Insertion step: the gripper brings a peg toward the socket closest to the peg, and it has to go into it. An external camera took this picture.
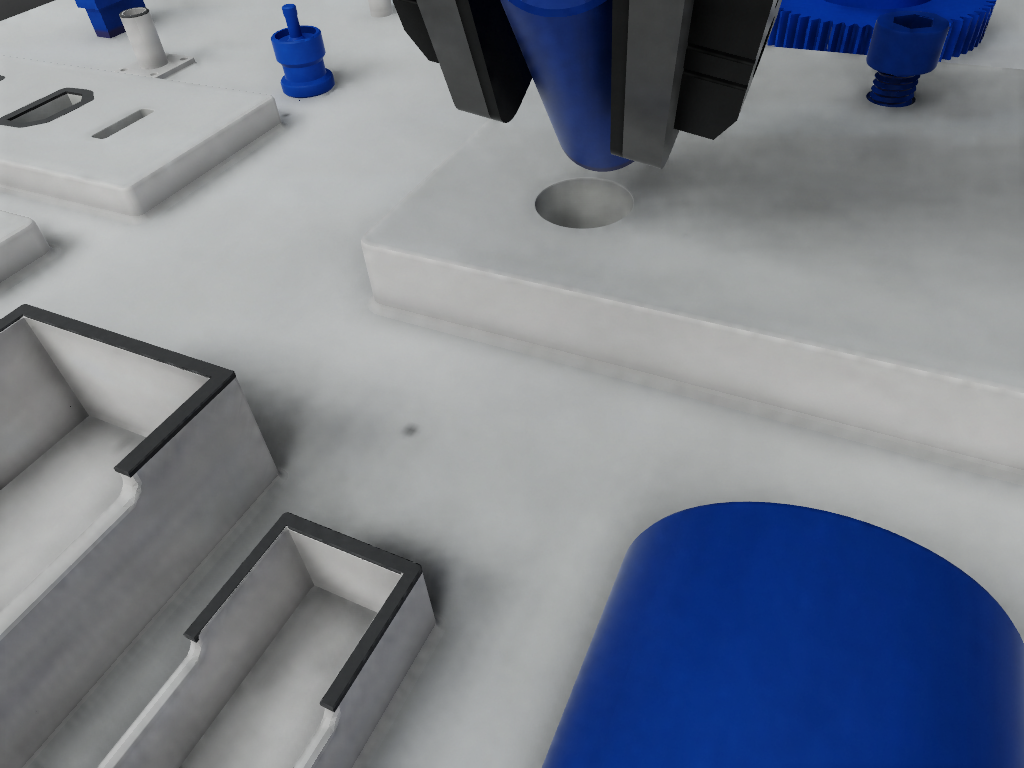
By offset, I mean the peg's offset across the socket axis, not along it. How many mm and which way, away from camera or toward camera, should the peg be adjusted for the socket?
2.0 mm toward the camera.

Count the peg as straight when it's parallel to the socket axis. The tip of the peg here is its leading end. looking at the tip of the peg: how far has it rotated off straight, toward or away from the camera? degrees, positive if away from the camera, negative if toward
+44°

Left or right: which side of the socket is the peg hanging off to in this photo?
right

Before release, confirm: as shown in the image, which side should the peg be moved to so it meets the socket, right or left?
Left

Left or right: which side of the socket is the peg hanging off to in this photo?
right

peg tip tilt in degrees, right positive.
6
